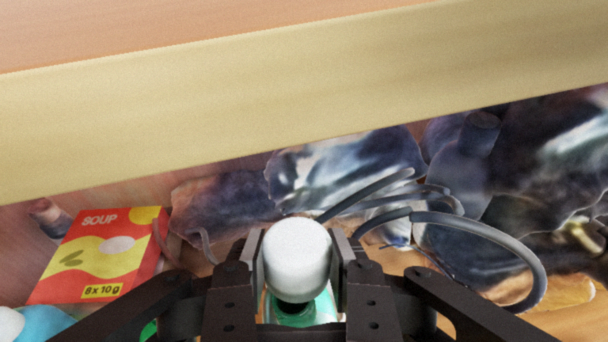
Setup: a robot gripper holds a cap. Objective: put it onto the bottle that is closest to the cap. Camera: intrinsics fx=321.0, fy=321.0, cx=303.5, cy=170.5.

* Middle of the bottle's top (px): [292, 296]
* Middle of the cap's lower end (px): [296, 271]
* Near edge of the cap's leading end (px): [304, 302]
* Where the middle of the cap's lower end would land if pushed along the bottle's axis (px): [300, 292]
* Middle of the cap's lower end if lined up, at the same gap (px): [287, 275]

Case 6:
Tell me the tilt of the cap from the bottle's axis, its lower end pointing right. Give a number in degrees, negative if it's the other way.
-7.0

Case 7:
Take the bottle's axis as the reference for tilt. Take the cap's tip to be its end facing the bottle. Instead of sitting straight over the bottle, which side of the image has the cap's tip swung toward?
Left

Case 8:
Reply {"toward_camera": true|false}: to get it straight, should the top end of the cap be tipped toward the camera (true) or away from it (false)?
{"toward_camera": true}

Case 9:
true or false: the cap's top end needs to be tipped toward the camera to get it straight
true

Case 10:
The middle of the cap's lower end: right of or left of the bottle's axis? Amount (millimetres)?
4.8 mm right

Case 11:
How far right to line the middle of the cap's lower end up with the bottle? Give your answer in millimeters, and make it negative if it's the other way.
-4.8
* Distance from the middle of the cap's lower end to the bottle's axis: 4.8 mm
